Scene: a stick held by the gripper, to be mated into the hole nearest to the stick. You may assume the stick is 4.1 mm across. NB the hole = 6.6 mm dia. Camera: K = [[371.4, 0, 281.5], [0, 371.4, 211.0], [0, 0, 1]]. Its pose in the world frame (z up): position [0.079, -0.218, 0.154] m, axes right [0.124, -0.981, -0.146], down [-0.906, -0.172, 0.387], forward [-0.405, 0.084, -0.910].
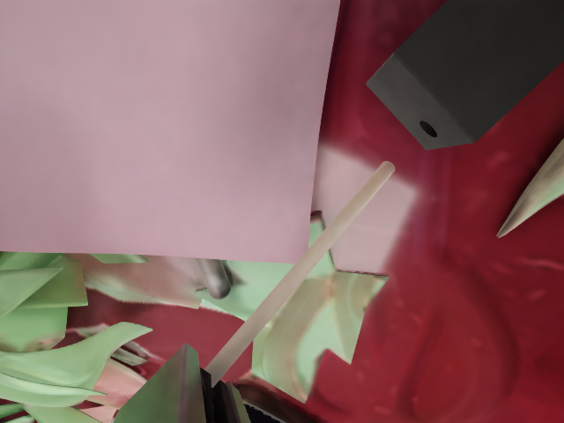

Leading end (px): [389, 165]
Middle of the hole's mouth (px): [428, 129]
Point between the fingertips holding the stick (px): [180, 403]
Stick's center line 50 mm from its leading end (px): [280, 294]
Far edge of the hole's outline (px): [425, 131]
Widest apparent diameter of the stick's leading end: 14 px
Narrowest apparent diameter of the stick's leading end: 9 px
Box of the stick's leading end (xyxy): [383, 160, 395, 171]
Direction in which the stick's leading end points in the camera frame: [0.64, -0.68, 0.36]
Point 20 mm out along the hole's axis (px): [377, 177]
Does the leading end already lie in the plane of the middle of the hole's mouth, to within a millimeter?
No
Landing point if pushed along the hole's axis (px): [428, 129]
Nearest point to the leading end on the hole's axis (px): [389, 165]
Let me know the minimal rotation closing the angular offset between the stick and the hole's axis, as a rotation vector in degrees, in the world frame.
[-15, -20, 2]
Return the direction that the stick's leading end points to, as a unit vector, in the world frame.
[0.55, -0.48, -0.68]
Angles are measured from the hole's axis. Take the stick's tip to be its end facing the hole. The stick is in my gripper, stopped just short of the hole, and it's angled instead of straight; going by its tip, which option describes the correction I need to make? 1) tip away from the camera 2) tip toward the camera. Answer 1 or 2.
2
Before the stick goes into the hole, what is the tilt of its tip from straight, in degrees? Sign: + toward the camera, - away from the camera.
-25°
